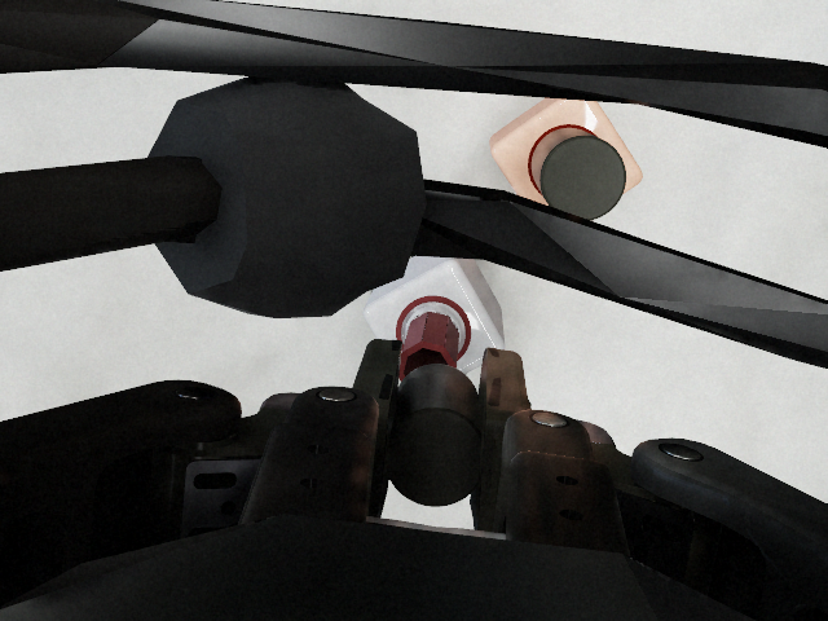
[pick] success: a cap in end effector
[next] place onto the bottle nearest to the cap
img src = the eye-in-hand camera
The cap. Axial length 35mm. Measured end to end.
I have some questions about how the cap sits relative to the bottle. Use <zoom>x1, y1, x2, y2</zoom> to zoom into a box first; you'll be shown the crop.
<zoom>340, 320, 540, 520</zoom>
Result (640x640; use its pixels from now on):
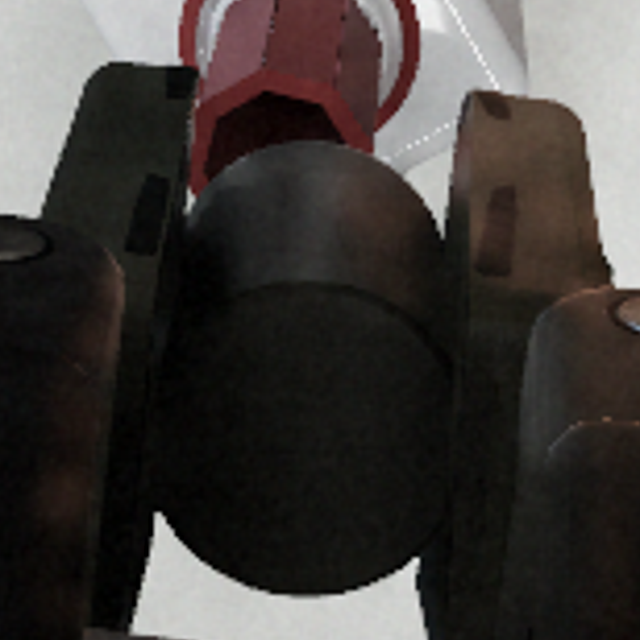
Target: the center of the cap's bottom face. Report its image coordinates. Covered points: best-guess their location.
(309, 273)
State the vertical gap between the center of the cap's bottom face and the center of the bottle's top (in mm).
14
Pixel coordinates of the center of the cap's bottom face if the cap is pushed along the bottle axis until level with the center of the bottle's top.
(318, 206)
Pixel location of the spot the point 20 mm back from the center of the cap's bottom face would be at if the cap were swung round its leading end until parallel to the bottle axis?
(294, 387)
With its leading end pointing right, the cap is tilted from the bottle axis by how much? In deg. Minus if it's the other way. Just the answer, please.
-1
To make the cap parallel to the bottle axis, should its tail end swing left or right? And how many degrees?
1° left
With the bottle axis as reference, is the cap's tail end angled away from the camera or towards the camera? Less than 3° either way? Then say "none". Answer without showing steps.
Towards
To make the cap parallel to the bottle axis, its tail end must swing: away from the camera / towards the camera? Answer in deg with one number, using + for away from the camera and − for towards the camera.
4
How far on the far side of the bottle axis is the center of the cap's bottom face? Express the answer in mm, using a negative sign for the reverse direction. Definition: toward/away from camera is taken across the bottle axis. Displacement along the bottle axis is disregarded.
3
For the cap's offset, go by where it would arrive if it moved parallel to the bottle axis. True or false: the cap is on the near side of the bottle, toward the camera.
False
